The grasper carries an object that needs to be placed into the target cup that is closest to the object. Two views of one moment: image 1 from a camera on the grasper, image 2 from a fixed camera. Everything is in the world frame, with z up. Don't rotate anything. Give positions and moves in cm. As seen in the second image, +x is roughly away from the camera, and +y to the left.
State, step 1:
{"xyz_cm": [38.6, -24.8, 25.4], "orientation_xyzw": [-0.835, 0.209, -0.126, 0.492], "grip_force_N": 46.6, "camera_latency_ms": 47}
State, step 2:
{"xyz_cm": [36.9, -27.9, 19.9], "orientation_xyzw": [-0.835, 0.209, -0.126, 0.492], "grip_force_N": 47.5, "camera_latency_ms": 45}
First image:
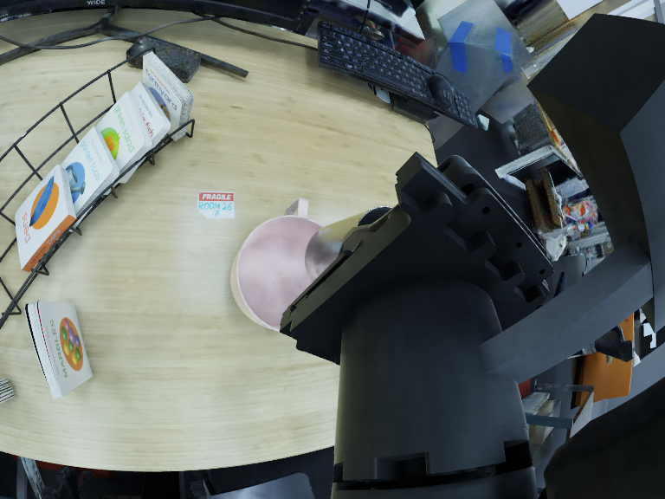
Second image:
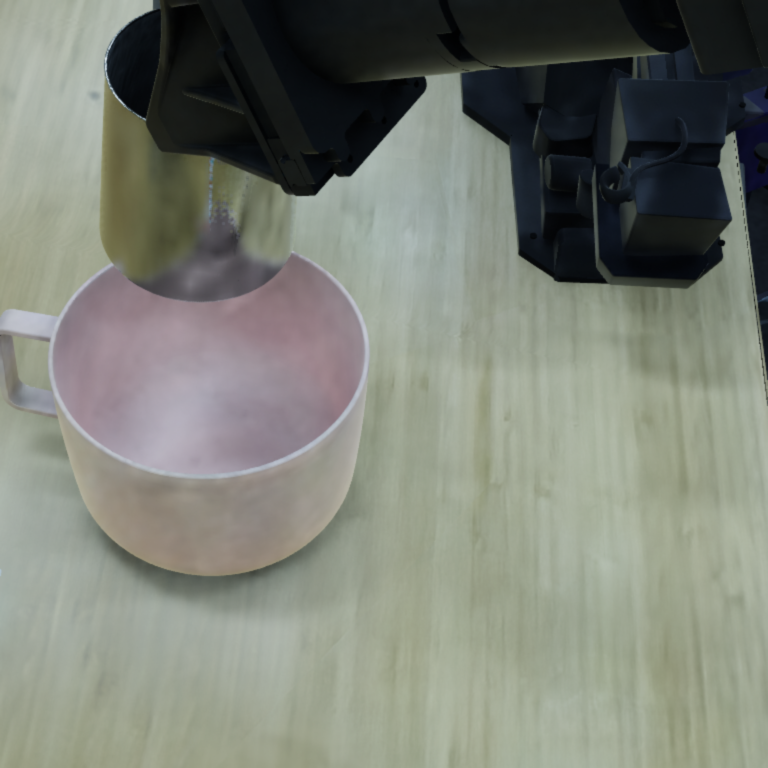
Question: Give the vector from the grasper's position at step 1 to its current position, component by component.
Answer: [-1.7, -3.1, -5.5]
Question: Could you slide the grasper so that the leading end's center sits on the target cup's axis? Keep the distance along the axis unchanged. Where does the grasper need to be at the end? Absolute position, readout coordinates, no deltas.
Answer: [33.5, -28.6, 19.9]
